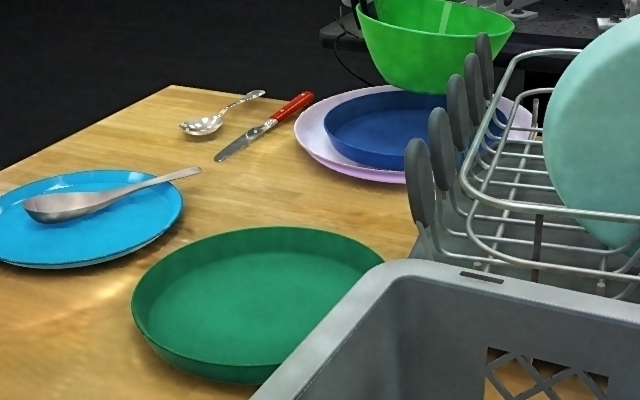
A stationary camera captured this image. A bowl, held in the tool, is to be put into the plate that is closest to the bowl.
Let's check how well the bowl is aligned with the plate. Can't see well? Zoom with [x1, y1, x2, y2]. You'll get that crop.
[280, 0, 620, 340]
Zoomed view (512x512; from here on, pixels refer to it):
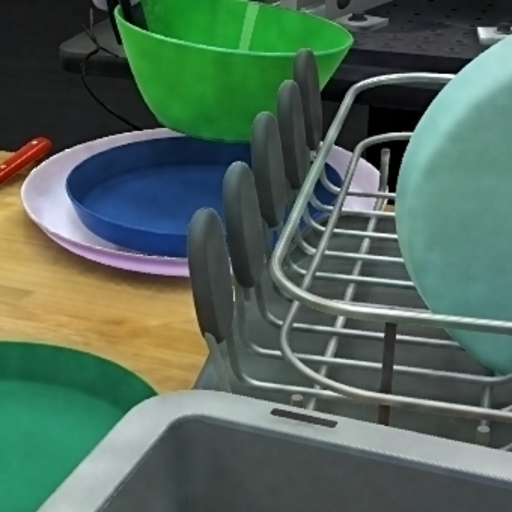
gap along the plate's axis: 29.7 mm
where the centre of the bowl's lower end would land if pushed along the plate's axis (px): (217, 164)
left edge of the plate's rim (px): (68, 180)
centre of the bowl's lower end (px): (218, 123)
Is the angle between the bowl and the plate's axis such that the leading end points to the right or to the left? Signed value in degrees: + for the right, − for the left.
-7
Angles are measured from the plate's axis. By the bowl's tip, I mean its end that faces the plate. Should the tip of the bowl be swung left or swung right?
It should be swung right.
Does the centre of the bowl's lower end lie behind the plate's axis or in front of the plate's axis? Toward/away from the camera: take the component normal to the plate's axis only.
behind
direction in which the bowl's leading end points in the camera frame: [-0.09, 0.91, 0.41]
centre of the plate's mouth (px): (203, 181)
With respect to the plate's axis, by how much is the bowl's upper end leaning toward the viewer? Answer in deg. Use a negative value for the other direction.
-2
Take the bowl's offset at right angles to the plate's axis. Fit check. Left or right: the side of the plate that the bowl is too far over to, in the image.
Right
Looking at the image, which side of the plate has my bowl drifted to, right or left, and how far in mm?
Right, 9.6 mm
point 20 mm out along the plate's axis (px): (203, 152)
